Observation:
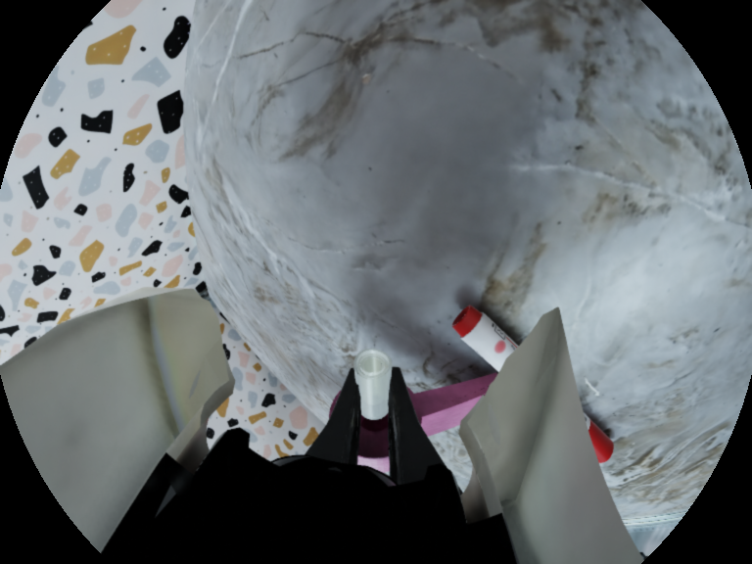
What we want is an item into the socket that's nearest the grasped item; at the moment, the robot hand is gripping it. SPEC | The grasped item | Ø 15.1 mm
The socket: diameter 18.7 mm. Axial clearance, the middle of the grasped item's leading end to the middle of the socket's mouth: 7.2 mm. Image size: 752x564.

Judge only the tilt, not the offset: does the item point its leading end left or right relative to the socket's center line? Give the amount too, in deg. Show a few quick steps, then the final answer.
Leading end at (374, 406)
30 mm back along its center line: (372, 371)
If it were straight, that would be at (371, 377)
The difference has a component of 2.0 px right
At about 2.52 px/mm, that's 2.0 / 2.52 = 0.8 mm
Its rear end leans asin(0.8 / 30) = 2° that way, so its leading end points left
=> Left, 2°
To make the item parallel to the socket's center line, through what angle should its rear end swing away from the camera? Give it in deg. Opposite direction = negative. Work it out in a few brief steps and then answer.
If it were straight, the item would be seen about 23° from end-on
It's seen about 28° from end-on
Its rear end leans 28 - 23 = 5° away from the camera, so its leading end points toward the camera
=> -5
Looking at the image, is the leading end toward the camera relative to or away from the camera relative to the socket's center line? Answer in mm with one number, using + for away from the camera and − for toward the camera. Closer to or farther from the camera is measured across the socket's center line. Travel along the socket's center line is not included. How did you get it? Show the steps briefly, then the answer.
Leading end at (374, 406), socket at (375, 414)
Gap along the axis ≈ 7.2 mm
Pushed straight in, it lands at (374, 411)
Its miss has a component of 2.7 px away from the camera
Scale that way ≈ 1.76 px/mm
Offset = 2.7 / 1.76 = 1.5 mm
=> +1.5
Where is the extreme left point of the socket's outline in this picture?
(356, 416)
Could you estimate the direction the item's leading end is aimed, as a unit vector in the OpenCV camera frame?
[0.01, 0.82, 0.58]
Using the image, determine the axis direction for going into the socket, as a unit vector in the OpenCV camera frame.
[0.03, 0.76, 0.64]
